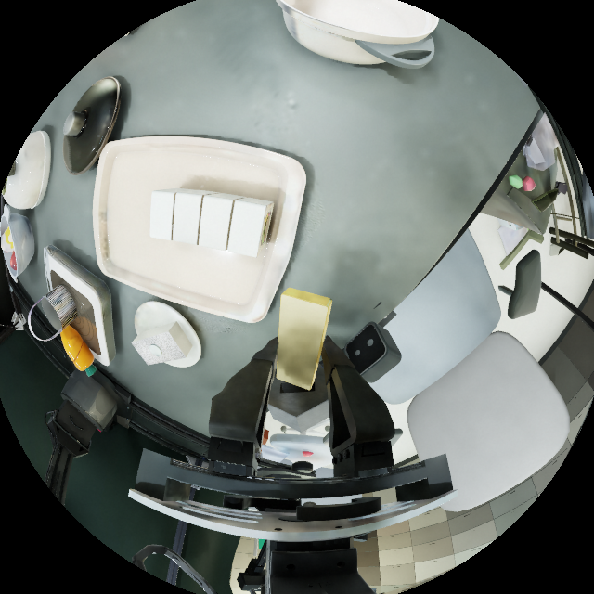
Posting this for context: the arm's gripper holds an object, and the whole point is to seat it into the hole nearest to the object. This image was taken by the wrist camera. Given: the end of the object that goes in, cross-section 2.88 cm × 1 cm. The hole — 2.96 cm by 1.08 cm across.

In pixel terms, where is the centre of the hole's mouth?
(297, 387)

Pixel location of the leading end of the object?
(295, 380)

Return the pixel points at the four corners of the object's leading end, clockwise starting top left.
(281, 370), (314, 381), (310, 390), (276, 378)

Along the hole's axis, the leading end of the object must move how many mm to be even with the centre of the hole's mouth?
13 mm

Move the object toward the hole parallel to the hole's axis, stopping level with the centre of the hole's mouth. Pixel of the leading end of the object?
(297, 389)

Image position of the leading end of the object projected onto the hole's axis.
(294, 377)

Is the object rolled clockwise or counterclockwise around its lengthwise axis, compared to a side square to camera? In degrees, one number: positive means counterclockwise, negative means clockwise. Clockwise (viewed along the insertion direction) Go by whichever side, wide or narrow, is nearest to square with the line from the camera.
-15

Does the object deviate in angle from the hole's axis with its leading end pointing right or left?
left

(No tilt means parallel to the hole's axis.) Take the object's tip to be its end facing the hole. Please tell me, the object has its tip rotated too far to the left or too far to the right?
Too far to the left.

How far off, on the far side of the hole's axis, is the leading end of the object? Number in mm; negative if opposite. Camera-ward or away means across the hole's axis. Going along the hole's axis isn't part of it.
-3

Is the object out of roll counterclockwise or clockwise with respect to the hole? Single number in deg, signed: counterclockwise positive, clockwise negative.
-19

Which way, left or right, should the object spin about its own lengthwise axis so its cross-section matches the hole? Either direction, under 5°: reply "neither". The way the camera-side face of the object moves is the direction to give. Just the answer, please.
right

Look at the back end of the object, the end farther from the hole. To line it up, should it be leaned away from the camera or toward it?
Away

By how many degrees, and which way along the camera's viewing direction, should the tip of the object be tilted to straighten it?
5° toward the camera
